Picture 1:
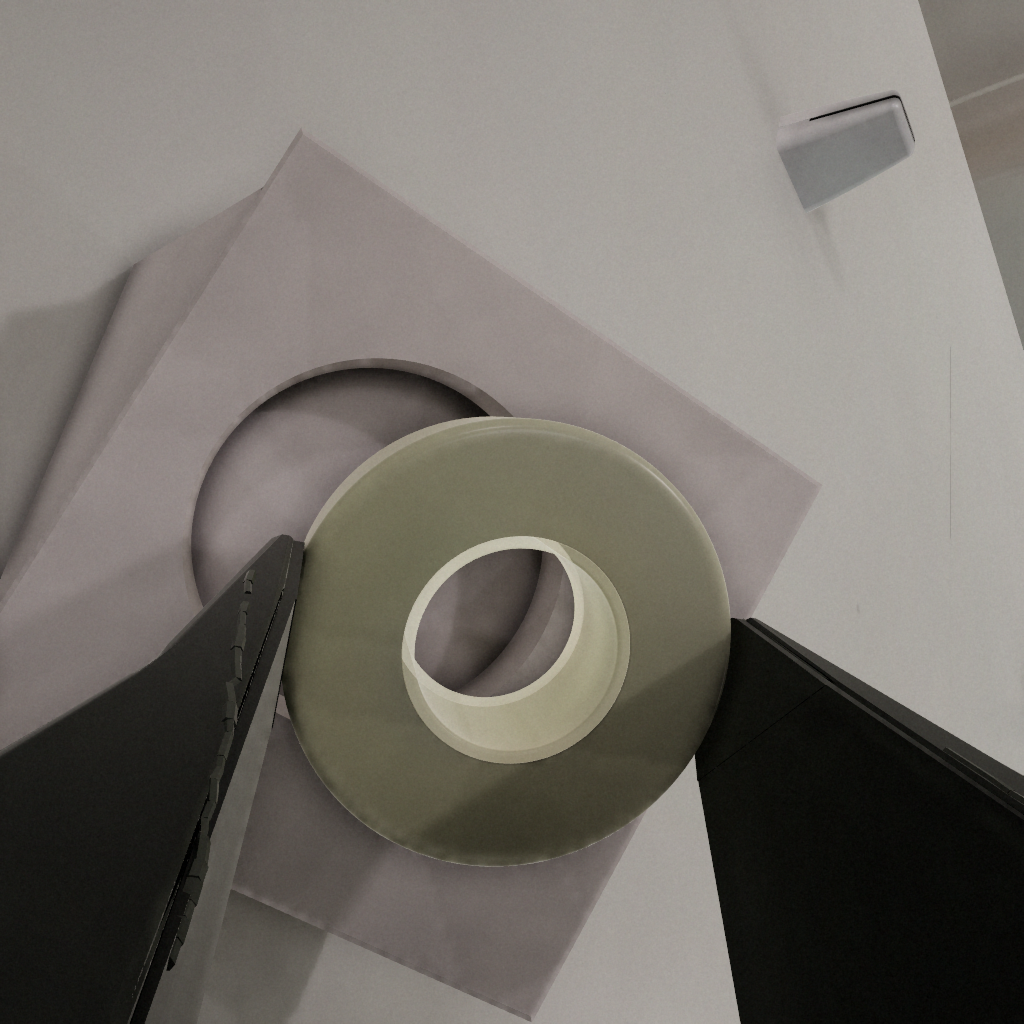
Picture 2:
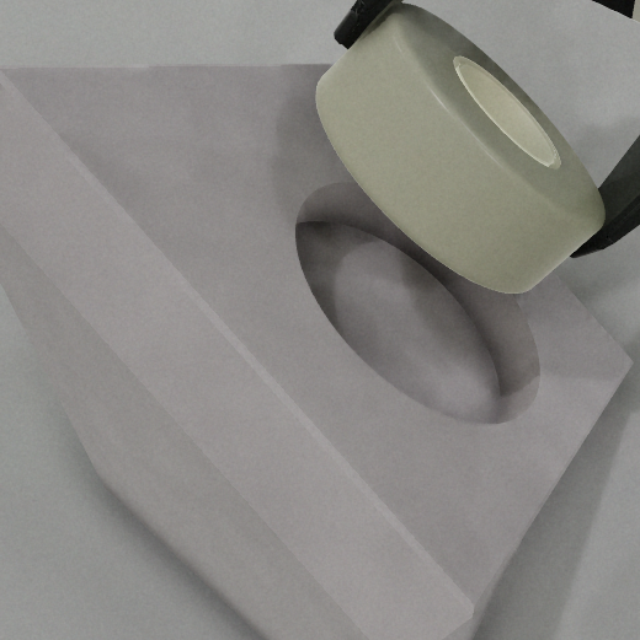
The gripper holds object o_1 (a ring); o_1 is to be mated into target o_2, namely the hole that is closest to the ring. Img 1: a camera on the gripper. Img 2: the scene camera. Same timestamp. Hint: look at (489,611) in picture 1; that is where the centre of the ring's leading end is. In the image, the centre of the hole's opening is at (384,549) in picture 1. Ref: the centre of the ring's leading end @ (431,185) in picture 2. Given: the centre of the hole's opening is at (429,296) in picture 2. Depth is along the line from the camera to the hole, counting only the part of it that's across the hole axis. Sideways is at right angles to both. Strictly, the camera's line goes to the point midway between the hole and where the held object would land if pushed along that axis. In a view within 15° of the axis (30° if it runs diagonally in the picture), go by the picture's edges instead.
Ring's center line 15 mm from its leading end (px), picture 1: (513,644)
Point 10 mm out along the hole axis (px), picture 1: (393,556)
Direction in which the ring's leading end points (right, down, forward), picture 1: [-0.19, -0.12, 0.97]
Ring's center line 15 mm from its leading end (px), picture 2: (496,124)
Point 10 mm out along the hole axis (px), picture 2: (468,259)
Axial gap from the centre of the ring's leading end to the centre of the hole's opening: 14.0 mm
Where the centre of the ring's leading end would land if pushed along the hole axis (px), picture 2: (378,238)
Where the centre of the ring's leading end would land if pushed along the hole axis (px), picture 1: (466,596)
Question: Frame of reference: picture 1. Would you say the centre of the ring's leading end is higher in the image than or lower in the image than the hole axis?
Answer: Lower
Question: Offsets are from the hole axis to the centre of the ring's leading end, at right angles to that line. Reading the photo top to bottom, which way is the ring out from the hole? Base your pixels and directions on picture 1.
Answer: Toward the bottom
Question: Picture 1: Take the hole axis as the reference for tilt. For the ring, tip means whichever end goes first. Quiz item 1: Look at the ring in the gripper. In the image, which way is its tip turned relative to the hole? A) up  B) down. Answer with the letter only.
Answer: A
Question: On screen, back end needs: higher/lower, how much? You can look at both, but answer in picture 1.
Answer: Higher, 4°
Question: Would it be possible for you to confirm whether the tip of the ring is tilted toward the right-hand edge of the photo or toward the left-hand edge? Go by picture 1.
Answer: It is tilted toward the right-hand edge.
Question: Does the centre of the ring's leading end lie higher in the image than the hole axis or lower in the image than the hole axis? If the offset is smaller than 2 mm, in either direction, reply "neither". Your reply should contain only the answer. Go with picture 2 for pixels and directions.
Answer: Higher
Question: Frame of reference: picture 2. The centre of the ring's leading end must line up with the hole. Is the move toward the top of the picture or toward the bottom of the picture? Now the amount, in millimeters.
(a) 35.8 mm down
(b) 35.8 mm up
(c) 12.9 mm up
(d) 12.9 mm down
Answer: d
